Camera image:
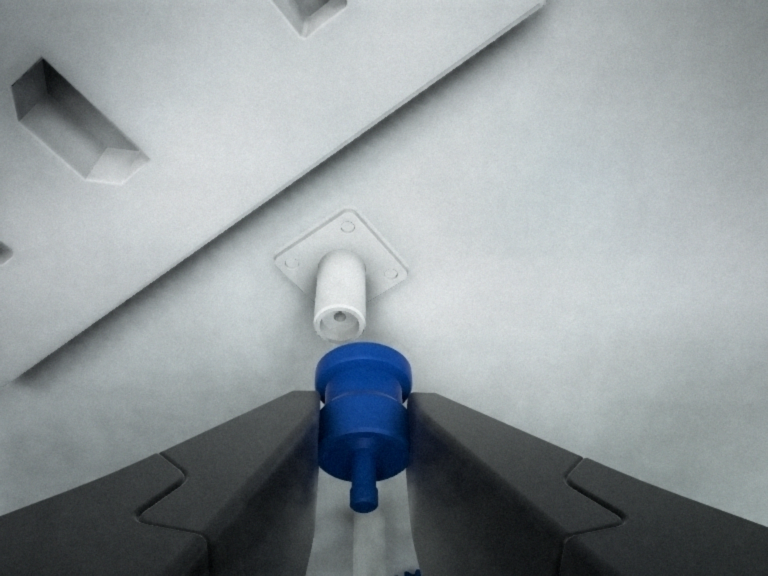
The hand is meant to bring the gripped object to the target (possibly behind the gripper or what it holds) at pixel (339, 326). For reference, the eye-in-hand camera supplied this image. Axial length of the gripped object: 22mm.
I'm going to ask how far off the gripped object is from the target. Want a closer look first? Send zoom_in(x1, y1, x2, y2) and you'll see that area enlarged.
zoom_in(240, 276, 540, 576)
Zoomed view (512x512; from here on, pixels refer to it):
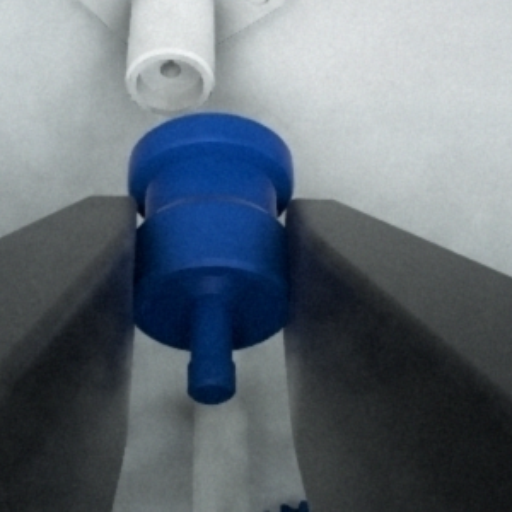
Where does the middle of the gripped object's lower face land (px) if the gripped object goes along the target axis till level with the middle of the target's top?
(210,105)
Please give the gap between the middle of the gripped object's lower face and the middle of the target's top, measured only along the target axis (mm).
8 mm
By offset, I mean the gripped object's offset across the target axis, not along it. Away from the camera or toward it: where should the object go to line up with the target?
Toward it
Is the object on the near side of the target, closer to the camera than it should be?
No
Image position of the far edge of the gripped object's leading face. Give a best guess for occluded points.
(208,213)
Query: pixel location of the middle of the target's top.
(169,85)
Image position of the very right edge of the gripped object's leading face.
(292,164)
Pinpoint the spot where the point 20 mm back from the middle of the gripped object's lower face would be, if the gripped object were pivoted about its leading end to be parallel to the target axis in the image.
(211,354)
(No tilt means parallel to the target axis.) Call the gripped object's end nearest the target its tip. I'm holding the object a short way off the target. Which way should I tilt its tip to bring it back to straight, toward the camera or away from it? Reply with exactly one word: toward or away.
away
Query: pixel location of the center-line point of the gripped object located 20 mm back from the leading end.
(211,369)
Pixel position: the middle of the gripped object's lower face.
(210,163)
